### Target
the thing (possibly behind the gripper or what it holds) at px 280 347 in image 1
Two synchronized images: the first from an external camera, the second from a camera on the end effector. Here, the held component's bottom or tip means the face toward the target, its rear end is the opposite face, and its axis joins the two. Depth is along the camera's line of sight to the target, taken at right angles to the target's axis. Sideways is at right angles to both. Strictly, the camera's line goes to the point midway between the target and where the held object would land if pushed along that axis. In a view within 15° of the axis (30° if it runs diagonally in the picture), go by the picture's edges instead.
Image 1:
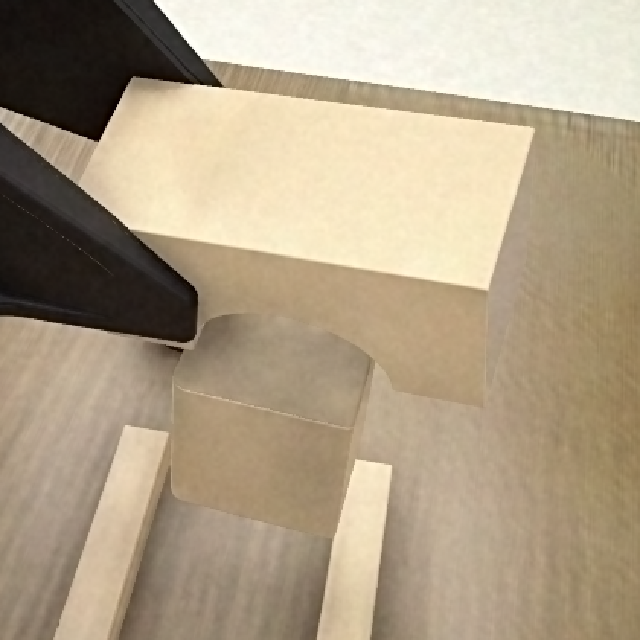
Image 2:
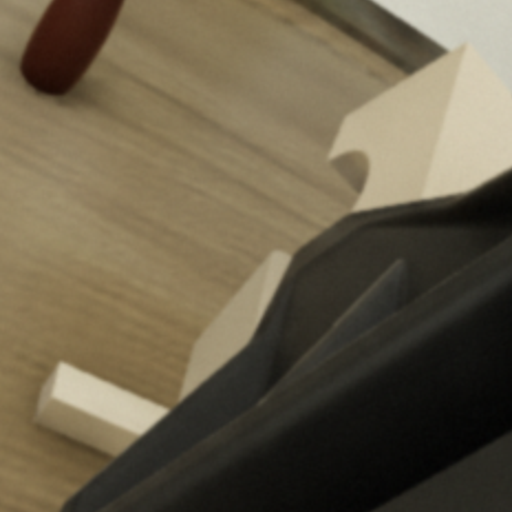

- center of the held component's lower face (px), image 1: (313, 296)
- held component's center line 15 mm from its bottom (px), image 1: (303, 236)
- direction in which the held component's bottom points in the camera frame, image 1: [0.17, 0.53, 0.83]
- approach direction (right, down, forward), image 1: [-0.02, 0.68, 0.73]
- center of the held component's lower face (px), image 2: (359, 280)
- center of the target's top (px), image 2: (331, 339)
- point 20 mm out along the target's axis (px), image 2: (401, 268)
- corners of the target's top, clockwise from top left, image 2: (275, 243), (402, 320), (392, 443), (247, 363)
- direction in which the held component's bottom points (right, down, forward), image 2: [-0.77, 0.35, 0.54]
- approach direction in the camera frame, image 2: [-0.61, 0.56, 0.56]
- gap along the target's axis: 11 mm
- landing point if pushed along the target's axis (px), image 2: (323, 317)
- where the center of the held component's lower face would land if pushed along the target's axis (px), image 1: (307, 344)

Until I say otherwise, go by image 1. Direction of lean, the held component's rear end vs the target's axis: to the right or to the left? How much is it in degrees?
10 deg left

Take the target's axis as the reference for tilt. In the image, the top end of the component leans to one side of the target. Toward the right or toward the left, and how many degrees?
Toward the left, 10°

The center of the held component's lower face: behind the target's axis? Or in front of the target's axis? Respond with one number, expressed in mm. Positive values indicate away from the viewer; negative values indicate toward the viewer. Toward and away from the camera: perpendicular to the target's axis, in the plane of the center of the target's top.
+1

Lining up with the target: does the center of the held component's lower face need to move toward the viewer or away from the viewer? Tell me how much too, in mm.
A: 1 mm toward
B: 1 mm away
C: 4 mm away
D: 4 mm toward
A

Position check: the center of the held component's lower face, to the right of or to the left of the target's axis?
right

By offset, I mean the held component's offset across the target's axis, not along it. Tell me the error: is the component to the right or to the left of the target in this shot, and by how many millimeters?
To the right, 5 millimeters

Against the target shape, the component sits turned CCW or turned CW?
CW

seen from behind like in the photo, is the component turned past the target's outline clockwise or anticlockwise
clockwise

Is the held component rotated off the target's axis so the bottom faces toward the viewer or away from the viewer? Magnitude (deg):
12 deg away

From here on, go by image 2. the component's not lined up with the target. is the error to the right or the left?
to the left

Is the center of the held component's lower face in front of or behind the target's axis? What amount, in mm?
3 mm behind

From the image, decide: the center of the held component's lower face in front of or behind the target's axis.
behind
